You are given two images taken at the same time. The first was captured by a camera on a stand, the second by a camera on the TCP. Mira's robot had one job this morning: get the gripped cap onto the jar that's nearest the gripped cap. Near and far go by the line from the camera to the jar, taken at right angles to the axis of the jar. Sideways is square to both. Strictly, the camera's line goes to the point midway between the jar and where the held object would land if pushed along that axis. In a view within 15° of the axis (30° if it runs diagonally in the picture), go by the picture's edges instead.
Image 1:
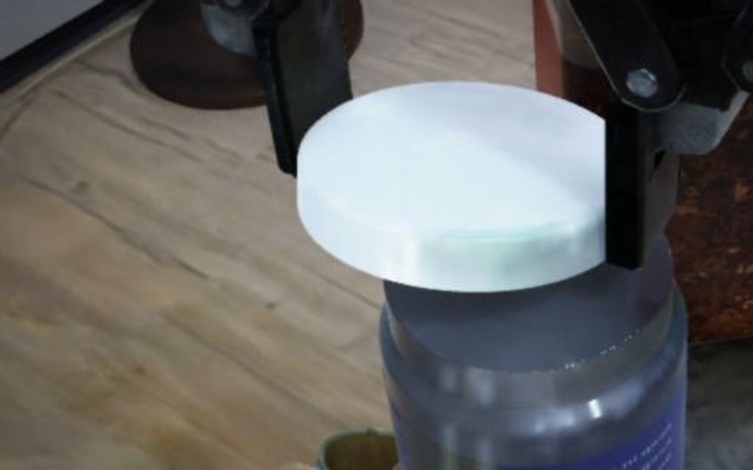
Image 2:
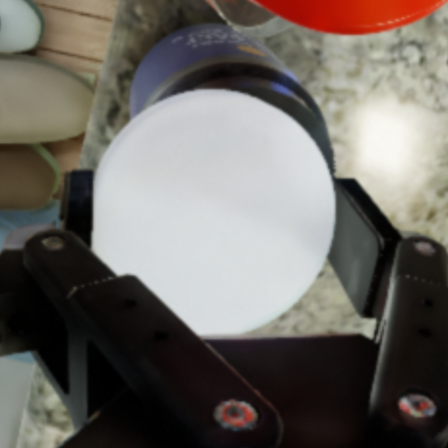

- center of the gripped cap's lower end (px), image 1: (464, 201)
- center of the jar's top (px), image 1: (526, 263)
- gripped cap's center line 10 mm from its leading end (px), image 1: (466, 156)
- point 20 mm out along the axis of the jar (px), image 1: (521, 187)
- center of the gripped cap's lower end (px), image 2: (210, 211)
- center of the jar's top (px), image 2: (242, 183)
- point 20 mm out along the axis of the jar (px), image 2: (256, 215)
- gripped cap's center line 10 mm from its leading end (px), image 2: (216, 221)
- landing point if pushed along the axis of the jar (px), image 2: (203, 188)
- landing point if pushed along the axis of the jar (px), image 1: (469, 255)

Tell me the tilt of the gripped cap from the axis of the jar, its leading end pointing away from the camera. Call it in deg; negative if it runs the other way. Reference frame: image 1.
-11

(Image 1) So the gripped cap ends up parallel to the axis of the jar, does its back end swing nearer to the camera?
yes

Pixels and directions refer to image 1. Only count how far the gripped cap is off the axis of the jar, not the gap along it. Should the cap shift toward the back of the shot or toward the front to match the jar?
Toward the front

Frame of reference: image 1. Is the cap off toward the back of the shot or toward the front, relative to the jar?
Toward the back

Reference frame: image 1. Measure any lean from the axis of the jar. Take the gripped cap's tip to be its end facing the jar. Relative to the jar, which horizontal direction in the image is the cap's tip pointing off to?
Left

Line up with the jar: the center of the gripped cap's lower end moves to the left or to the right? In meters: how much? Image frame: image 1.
right, 0.0112 m

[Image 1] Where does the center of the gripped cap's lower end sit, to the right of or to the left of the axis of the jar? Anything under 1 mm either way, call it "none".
left
